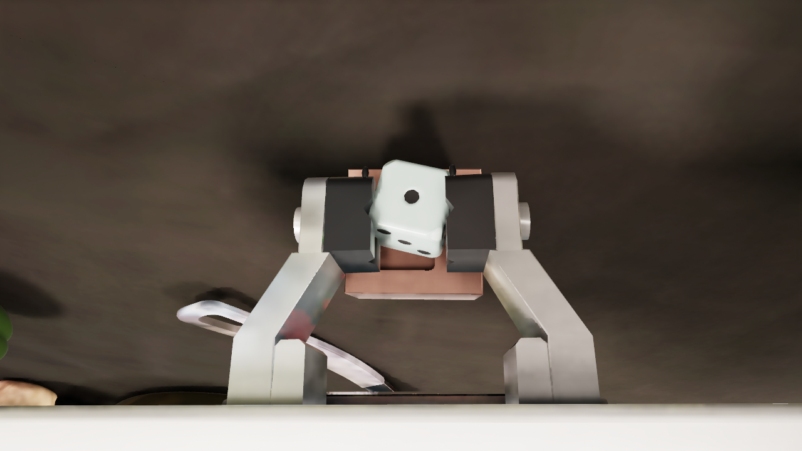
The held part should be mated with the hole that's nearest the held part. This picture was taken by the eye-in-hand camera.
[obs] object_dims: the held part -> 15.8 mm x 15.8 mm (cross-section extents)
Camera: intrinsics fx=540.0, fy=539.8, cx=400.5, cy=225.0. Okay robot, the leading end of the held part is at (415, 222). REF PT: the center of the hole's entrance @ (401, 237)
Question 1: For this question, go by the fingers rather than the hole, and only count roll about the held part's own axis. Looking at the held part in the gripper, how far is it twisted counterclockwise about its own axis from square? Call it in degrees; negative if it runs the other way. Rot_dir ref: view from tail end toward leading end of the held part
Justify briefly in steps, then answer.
Across its leading end, its midline runs from (382, 214) to (448, 229)
Square in the fingers, that would run from (381, 222) to (449, 221)
So it's rolled about 15° clockwise
Answer: -15

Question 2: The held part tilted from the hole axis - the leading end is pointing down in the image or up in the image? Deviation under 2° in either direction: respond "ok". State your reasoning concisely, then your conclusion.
Leading end at (415, 222)
10 mm back along its center line: (413, 206)
If it were straight, that would be at (413, 213)
The difference has a component of 7.0 px up in the image
At about 4.53 px/mm, that's 7.0 / 4.53 = 1.5 mm
Its tail end leans asin(1.5 / 10) = 9° that way, so its leading end points down in the image
Answer: down

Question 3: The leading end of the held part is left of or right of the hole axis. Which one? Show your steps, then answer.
Leading end at (415, 222), hole at (401, 237)
Gap along the axis ≈ 10.5 mm
Pushed straight in, it lands at (416, 229)
Its miss has a component of 14.6 px right
Scale that way ≈ 3.95 px/mm
Offset = 14.6 / 3.95 = 3.7 mm
Answer: right

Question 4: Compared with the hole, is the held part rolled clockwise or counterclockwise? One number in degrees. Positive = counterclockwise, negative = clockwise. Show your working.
Across its leading end, its midline runs from (382, 214) to (448, 229)
Matched to the hole, that would run from (381, 222) to (449, 221)
So it's rolled about 14° clockwise
Answer: -14
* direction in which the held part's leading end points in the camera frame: [0.07, 0.33, 0.94]
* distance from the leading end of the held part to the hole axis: 4.1 mm
